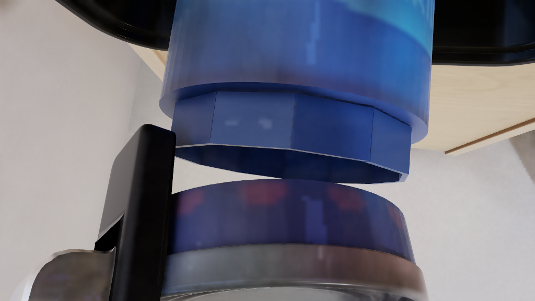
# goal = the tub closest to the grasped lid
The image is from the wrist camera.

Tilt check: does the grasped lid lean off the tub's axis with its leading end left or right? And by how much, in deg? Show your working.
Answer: Leading end at (266, 241)
10 mm back along its center line: (267, 279)
If it were straight, that would be at (261, 279)
The difference has a component of 5.7 px right
At about 3.78 px/mm, that's 5.7 / 3.78 = 1.5 mm
Its rear end leans asin(1.5 / 10) = 9° that way, so its leading end points left
=> Left, 9°
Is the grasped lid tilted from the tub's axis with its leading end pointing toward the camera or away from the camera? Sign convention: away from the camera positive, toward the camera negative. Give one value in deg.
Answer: 23
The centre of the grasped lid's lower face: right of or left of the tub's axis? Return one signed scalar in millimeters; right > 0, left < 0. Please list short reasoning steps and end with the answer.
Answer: Leading end at (266, 241), tub at (284, 169)
Gap along the axis ≈ 20.3 mm
Pushed straight on, it lands at (275, 168)
Its miss has a component of 9.6 px left
Scale that way ≈ 3.54 px/mm
Offset = 9.6 / 3.54 = 2.7 mm
=> -2.7
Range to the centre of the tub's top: 10.6 cm
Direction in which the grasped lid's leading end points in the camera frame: [-0.03, -0.84, 0.53]
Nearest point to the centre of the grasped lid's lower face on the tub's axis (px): (276, 242)
